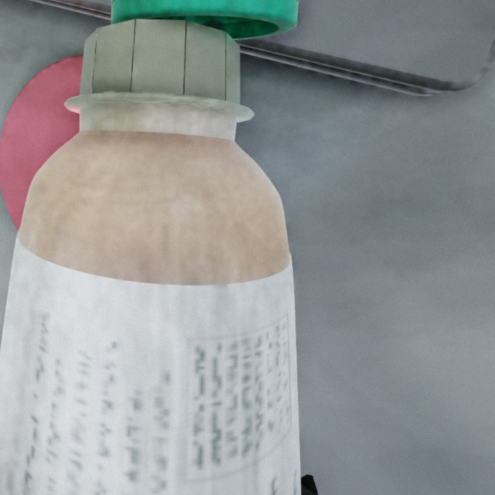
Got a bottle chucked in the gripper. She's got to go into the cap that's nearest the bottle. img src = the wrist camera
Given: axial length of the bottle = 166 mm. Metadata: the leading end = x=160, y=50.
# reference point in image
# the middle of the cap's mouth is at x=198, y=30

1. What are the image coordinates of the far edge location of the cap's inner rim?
x=194, y=39
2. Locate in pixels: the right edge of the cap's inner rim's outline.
x=275, y=31
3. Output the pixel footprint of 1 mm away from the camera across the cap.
0.7
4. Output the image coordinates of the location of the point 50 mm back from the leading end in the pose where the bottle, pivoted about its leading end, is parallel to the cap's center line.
x=152, y=258
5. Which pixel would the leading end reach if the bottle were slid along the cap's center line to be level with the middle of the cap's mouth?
x=161, y=29
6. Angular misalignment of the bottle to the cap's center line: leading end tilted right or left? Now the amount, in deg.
0°
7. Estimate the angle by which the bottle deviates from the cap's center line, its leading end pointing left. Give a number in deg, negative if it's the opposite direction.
0
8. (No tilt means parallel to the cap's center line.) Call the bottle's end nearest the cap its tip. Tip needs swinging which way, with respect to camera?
Toward the camera.
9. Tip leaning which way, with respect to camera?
Away from the camera.
